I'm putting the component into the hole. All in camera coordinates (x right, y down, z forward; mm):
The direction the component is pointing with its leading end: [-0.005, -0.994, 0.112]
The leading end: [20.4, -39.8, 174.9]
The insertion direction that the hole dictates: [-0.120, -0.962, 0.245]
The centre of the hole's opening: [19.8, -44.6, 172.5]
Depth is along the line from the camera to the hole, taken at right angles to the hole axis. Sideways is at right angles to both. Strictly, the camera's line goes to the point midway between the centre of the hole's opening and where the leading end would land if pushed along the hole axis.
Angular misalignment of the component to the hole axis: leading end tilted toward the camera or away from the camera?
Toward

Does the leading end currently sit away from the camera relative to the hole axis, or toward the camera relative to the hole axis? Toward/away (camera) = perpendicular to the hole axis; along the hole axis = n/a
Away

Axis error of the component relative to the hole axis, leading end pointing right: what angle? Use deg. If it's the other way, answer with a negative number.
7.9
